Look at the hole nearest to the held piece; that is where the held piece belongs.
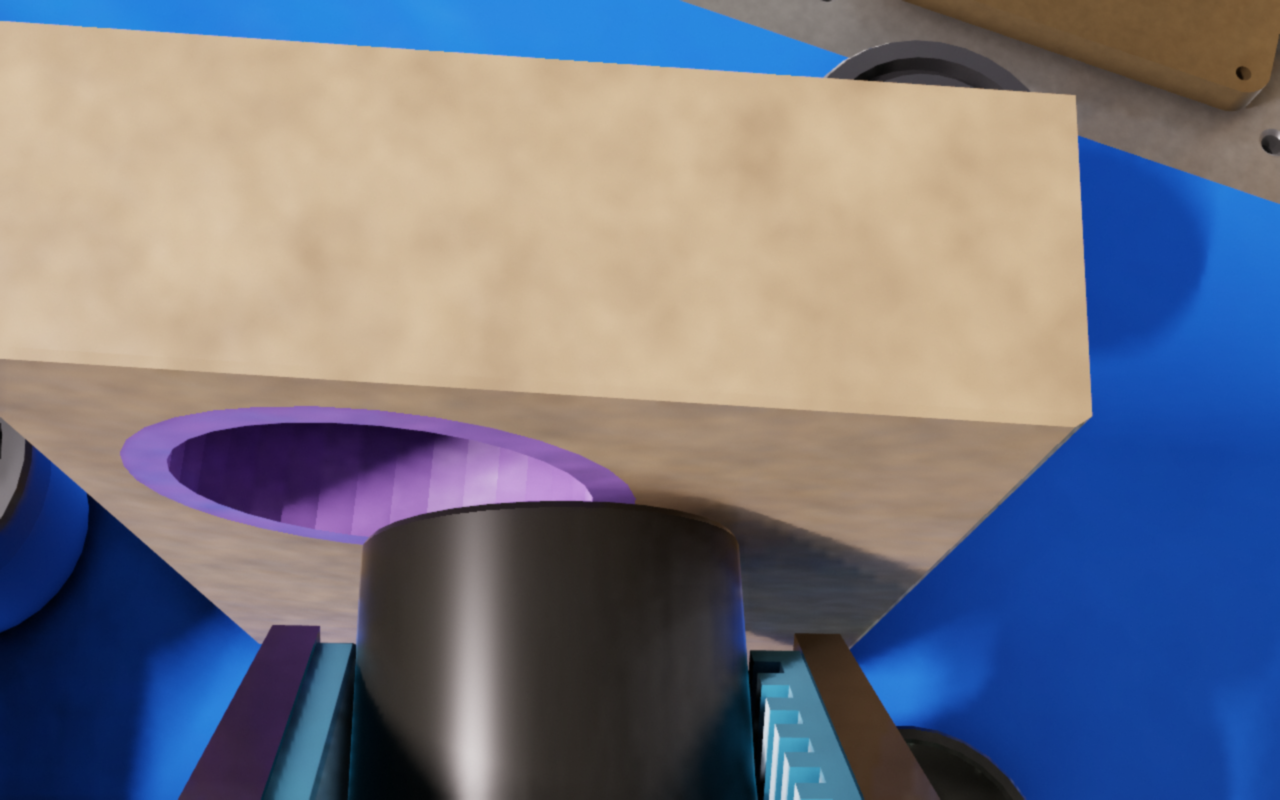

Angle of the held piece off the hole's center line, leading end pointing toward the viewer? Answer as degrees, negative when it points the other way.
1

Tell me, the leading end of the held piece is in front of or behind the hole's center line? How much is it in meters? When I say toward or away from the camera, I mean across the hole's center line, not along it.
0.0040 m behind

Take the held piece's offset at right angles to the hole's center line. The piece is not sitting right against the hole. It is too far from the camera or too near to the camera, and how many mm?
Too far from the camera, by 4.0 mm.

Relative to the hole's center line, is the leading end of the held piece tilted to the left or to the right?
left

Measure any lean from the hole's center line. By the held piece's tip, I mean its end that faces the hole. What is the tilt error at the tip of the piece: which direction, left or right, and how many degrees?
Left, 5°

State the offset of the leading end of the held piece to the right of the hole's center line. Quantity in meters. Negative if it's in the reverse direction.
0.0131

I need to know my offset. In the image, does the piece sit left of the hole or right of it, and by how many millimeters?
Right of it, 13.1 mm
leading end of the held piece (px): (551, 545)
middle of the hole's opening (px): (383, 489)
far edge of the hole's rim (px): (389, 538)
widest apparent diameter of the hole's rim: 427 px
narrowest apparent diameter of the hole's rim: 111 px
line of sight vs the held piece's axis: 77°
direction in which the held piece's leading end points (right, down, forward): [-0.03, -0.95, 0.31]
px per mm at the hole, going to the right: 13.5
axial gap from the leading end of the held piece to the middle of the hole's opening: 0.0023 m
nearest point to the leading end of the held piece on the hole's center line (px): (380, 518)
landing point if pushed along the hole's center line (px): (553, 517)
